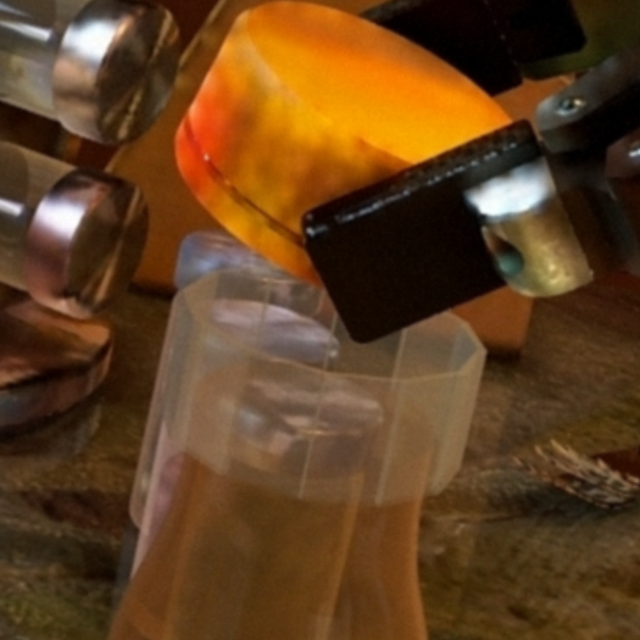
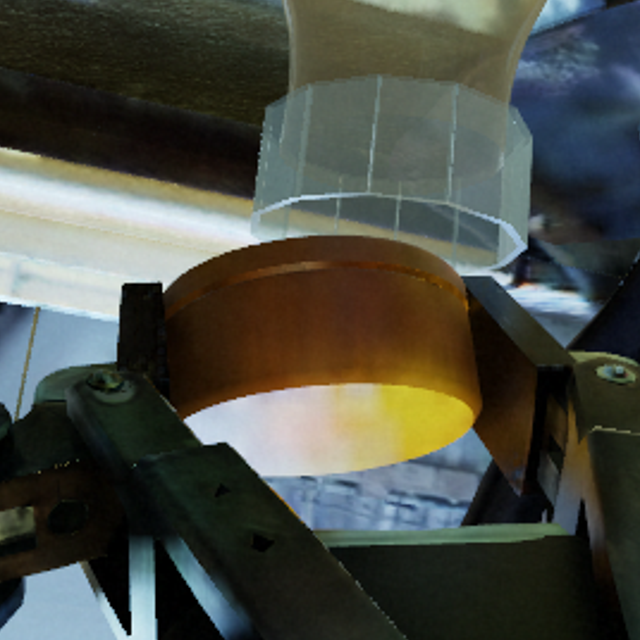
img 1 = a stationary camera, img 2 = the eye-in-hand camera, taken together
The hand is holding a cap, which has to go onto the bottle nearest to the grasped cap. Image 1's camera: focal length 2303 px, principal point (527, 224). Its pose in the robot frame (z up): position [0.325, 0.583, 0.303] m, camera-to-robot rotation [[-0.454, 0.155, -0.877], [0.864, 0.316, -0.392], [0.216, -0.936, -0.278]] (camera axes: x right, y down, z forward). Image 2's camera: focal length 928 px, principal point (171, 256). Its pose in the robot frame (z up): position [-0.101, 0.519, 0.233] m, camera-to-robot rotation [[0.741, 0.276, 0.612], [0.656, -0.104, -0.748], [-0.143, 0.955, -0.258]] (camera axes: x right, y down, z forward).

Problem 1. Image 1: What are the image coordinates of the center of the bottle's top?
(335, 320)

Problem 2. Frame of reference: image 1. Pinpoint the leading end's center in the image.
(323, 213)

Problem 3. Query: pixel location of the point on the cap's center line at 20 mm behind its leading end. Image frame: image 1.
(380, 109)

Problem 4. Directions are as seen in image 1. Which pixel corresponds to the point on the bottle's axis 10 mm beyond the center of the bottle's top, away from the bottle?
(348, 260)

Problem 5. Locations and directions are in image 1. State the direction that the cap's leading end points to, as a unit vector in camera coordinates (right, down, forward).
[-0.47, 0.81, 0.35]

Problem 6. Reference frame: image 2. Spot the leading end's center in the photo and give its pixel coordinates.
(306, 307)

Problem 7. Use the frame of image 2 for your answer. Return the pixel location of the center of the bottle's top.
(381, 240)

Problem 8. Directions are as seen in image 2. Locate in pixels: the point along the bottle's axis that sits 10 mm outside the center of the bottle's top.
(377, 294)

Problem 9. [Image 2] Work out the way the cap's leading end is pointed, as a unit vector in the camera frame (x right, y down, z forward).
[-0.03, -0.87, 0.49]

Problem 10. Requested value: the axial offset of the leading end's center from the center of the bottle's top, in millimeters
13 mm

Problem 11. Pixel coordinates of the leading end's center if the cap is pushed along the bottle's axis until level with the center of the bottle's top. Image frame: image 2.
(313, 235)

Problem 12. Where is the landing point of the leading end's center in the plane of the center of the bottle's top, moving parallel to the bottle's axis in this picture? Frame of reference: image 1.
(307, 291)

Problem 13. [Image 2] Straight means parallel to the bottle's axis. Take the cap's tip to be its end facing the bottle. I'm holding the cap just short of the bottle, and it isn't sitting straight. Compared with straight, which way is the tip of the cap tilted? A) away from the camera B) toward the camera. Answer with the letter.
A

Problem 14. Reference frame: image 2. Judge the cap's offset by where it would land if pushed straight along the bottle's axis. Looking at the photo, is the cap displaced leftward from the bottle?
Yes

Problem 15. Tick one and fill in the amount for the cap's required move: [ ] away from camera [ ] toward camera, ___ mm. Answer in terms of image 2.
Toward camera, 1 mm

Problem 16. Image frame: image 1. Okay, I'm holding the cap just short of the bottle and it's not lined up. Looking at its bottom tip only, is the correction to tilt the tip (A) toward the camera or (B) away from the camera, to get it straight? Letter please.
A

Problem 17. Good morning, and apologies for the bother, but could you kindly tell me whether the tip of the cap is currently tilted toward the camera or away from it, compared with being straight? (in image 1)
Away
